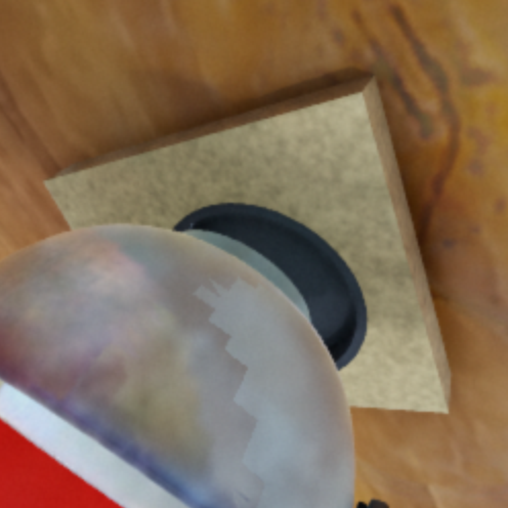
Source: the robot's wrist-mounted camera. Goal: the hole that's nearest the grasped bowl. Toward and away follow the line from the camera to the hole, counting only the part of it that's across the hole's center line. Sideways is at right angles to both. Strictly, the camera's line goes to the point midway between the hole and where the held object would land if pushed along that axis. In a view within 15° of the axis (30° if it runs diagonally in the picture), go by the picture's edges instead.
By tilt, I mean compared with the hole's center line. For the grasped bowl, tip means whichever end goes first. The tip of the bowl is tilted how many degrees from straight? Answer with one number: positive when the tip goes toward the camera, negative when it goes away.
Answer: +14°

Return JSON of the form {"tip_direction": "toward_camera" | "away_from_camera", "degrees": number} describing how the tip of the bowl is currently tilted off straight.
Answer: {"tip_direction": "toward_camera", "degrees": 14}

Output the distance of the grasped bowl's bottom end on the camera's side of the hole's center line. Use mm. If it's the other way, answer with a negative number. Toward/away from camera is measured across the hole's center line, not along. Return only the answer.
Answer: 26.6

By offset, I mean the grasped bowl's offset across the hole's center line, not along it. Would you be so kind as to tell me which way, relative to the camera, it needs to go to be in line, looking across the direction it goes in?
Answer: Away from the camera

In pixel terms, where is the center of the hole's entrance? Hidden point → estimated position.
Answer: (257, 300)

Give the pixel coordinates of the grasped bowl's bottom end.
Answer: (234, 292)

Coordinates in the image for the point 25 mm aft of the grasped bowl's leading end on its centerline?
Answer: (192, 354)

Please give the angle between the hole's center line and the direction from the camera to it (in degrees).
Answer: 47

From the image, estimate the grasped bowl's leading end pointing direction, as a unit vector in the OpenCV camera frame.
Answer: [0.47, -0.65, 0.60]

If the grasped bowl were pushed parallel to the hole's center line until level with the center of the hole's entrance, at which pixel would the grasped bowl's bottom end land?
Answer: (264, 247)
